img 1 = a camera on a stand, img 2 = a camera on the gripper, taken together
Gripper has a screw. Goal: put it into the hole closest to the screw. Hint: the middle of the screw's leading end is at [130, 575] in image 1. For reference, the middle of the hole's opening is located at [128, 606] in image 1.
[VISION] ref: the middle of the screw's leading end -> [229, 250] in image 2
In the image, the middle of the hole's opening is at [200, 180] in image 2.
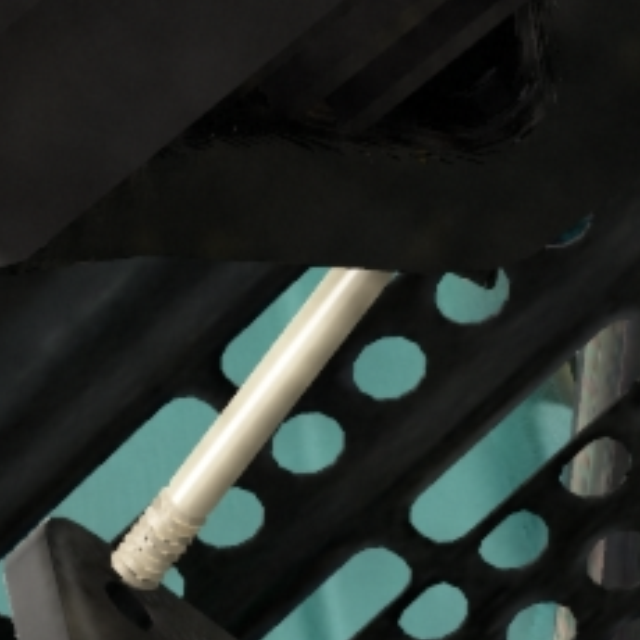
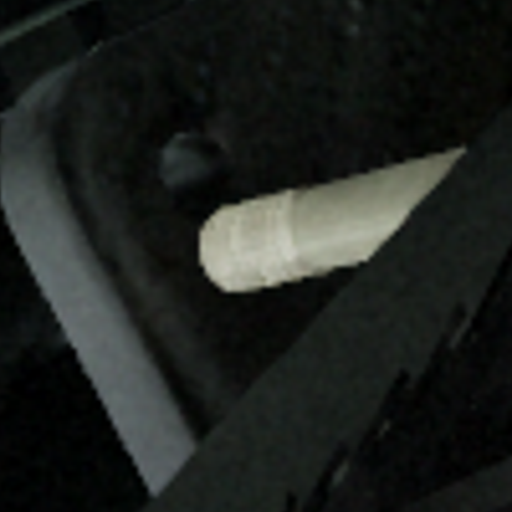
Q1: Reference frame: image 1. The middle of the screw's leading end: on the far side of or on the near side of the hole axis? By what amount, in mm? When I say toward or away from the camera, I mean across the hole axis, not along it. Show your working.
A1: Image 1: leading end at [130, 575], hole at [128, 606]
Image 2: leading end at [229, 250], hole at [200, 180]
Let g be the gap along the axis, d the offset away from image 1's camera, and s the offset downward in image 1
s ≈ -1.3 mm
In image 1 it looks 1.4 mm out along the axis: 0.95 g + 0.31 d = 1.4
In image 2 it looks 3.1 mm across the axis (down is positive): -0.88 d + 0.47 s = 3.1
Solving: g = 2.8 mm, d = -4.2 mm
Final answer: near side, 4.2 mm
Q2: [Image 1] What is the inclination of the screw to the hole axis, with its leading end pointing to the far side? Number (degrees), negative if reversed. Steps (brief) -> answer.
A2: If it were straight, the screw would be seen about 73° from end-on
It's seen about 61° from end-on
Its back end leans 73 - 61 = 12° to the near side, so its leading end points to the far side
Final answer: +12
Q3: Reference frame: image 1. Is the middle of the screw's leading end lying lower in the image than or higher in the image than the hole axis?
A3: higher
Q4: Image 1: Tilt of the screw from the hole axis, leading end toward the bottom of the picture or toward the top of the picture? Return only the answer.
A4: down
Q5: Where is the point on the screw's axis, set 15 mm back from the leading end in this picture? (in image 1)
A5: [261, 403]
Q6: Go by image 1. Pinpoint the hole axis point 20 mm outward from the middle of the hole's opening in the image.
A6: [354, 398]
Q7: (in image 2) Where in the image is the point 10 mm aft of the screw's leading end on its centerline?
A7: [370, 216]
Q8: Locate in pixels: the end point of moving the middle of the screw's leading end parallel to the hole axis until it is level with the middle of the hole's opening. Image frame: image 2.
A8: [186, 271]
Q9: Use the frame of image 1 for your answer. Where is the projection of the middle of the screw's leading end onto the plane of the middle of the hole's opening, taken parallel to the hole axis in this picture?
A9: [99, 604]
